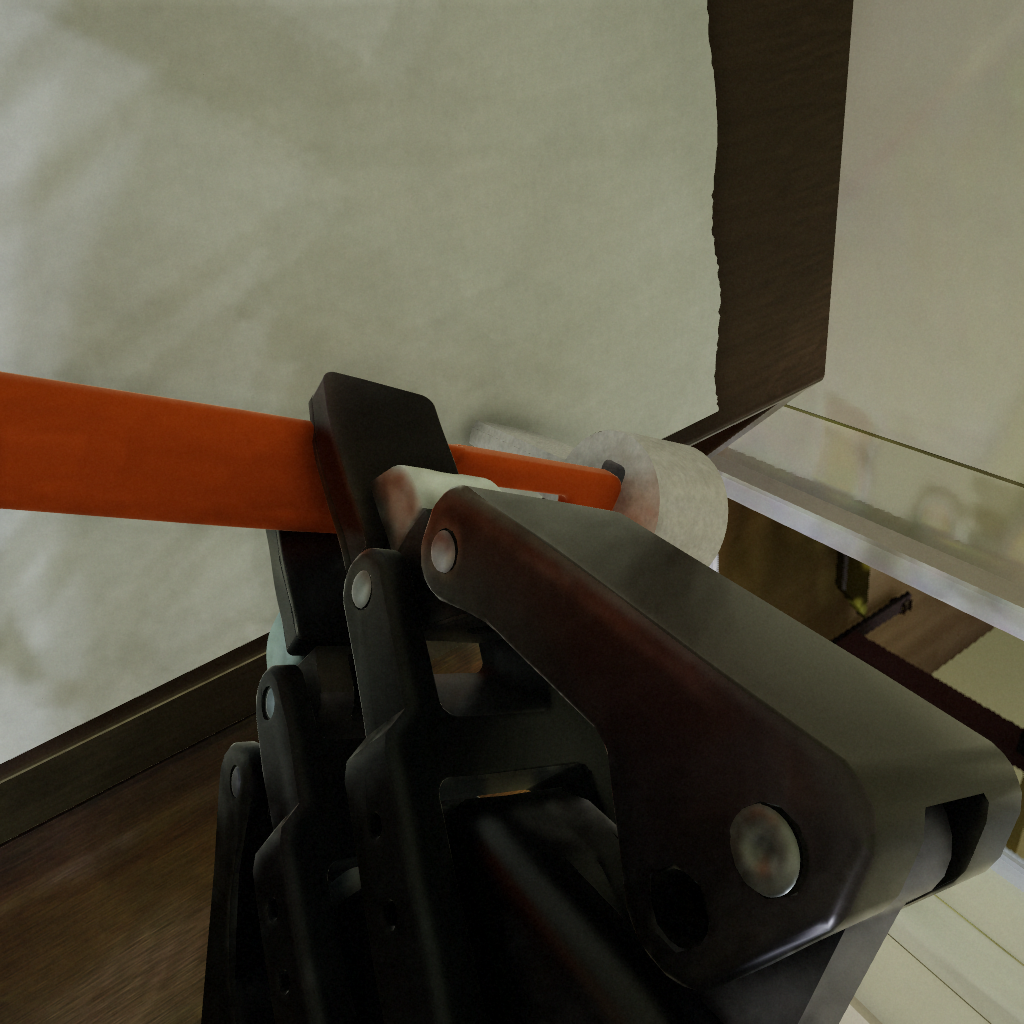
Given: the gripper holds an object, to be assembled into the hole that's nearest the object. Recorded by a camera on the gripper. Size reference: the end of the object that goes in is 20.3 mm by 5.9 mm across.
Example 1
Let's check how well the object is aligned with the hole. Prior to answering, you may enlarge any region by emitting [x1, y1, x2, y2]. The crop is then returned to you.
[520, 420, 730, 630]
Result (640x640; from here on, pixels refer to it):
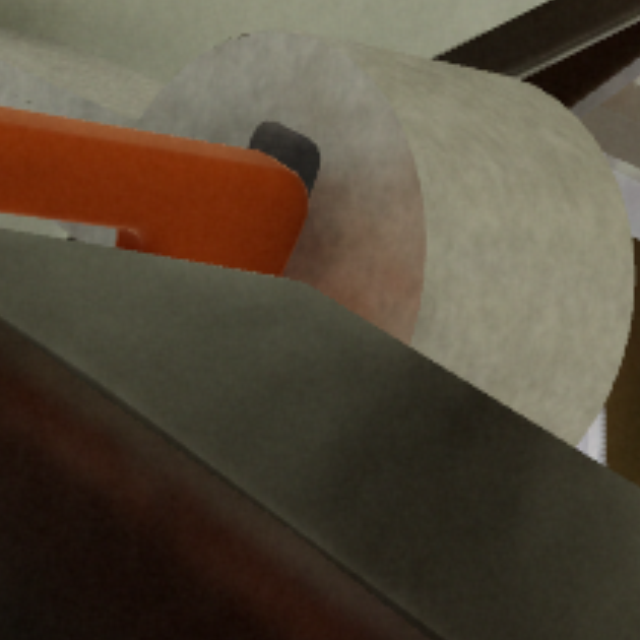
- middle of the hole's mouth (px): (245, 264)
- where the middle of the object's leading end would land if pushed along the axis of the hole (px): (266, 283)
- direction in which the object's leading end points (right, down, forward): [0.75, 0.07, 0.65]
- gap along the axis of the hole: 1.2 mm
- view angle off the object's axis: 42°
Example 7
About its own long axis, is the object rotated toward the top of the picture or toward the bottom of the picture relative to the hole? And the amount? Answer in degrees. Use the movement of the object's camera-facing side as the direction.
down, 5°
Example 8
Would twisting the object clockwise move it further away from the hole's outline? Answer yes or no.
Yes
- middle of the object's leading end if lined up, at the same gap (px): (235, 262)
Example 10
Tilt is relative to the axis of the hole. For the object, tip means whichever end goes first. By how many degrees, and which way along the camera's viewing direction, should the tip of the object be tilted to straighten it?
3° toward the camera
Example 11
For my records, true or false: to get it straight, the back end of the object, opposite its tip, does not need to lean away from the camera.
False
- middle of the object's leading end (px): (256, 282)
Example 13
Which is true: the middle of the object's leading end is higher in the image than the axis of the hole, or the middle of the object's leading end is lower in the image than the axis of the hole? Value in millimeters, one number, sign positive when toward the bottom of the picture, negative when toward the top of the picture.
1.3
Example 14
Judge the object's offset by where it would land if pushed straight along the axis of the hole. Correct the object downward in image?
No
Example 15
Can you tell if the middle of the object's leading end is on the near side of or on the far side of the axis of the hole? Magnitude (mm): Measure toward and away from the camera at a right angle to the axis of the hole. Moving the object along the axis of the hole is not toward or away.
near side, 2.6 mm
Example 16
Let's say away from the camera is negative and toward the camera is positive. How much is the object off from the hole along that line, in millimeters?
+2.6 mm
